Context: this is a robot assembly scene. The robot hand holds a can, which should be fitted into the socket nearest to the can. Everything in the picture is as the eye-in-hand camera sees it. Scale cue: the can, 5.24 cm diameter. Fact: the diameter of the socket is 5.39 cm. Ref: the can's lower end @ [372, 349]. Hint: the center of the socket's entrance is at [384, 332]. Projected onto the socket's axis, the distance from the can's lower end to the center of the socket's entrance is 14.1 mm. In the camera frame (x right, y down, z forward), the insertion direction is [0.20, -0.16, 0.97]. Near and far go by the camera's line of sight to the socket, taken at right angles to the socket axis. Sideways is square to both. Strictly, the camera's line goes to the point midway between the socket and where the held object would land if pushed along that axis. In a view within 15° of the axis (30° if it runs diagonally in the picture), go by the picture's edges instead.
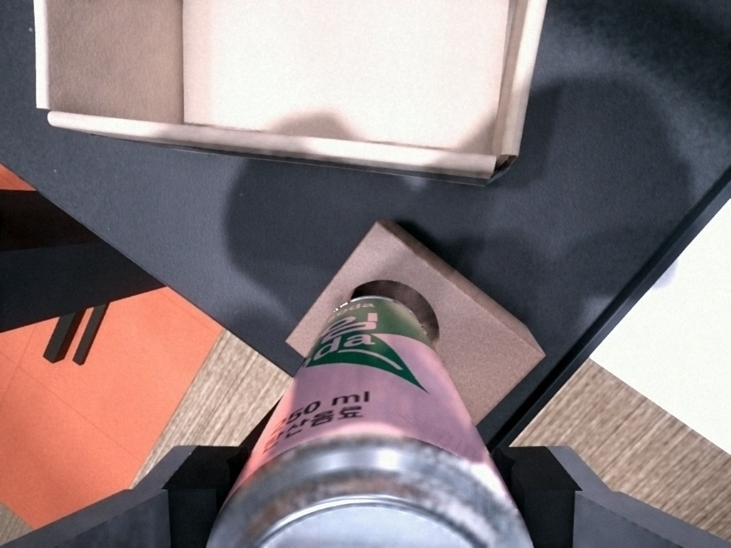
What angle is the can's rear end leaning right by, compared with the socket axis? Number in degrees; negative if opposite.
8
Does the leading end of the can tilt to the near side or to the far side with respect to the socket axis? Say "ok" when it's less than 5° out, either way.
Far side
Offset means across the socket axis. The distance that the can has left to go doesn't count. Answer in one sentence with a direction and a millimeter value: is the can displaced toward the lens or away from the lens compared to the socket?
It is displaced 5 mm away from the lens.
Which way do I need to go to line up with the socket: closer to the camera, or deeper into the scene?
Closer to the camera.
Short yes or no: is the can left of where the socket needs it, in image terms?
Yes
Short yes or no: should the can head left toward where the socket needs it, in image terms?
No
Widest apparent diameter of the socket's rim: 109 px
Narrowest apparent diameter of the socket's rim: 102 px
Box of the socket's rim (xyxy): [332, 280, 439, 383]
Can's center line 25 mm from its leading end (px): [372, 367]
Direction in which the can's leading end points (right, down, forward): [0.02, -0.11, 0.99]
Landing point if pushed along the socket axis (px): [377, 340]
